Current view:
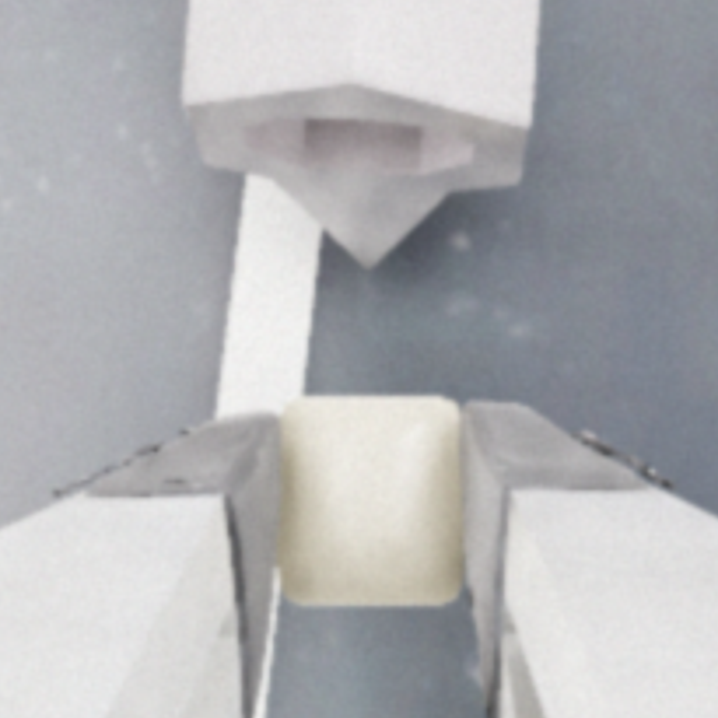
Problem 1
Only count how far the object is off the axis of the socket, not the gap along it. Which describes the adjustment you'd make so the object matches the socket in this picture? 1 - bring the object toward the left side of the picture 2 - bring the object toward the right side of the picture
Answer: 1

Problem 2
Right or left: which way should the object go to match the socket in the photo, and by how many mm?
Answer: Left, 2.7 mm

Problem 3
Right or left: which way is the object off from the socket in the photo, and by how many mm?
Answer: Right, 2.7 mm

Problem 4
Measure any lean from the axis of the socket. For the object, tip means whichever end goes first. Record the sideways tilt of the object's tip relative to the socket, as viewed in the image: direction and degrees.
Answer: Left, 4°

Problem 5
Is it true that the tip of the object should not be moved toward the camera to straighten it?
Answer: No
